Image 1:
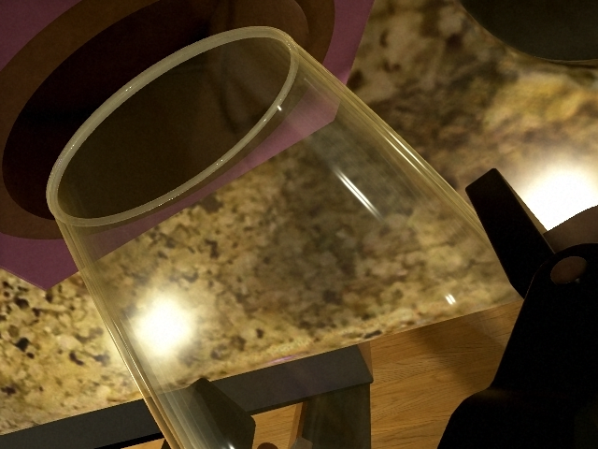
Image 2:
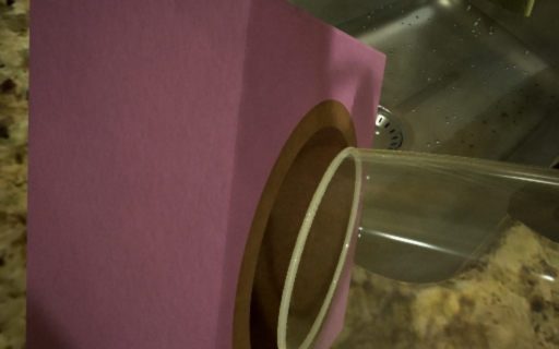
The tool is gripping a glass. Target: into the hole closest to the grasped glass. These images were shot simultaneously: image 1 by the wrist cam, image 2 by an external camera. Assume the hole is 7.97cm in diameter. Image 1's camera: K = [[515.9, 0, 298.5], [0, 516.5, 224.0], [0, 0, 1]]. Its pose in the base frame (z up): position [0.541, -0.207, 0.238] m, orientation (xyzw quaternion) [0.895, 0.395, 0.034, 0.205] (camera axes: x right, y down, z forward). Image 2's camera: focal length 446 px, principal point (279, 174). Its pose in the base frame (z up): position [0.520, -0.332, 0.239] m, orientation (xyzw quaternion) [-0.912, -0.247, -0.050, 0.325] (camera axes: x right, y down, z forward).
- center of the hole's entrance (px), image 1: (175, 121)

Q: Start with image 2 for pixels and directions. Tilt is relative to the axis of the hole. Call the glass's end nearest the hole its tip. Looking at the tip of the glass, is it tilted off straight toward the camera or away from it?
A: Toward

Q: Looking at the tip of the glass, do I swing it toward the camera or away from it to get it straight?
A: Away
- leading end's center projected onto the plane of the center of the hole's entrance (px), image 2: (311, 248)
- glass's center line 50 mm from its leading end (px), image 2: (492, 307)
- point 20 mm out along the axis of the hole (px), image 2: (372, 266)
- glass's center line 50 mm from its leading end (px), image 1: (308, 301)
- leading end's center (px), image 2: (322, 252)
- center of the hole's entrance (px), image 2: (311, 249)
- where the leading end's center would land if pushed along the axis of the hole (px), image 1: (173, 121)

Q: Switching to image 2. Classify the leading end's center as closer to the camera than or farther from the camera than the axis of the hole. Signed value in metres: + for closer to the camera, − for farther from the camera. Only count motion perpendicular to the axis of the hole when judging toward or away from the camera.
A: 0.0005

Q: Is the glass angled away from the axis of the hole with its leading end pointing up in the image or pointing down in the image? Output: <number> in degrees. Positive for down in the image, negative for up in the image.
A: -3

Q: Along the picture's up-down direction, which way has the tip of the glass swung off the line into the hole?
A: Upward
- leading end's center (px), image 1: (182, 134)
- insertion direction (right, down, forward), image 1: [-0.57, -0.80, 0.20]
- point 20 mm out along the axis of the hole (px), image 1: (220, 186)
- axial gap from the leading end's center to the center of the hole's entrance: 0.0039 m

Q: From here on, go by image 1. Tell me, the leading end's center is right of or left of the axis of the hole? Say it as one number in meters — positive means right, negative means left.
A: -0.0003

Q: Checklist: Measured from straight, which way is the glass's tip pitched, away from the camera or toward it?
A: The tip is pitched 5° toward the camera.

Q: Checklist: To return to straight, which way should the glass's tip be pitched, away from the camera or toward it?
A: The tip should be pitched 5° away from the camera.
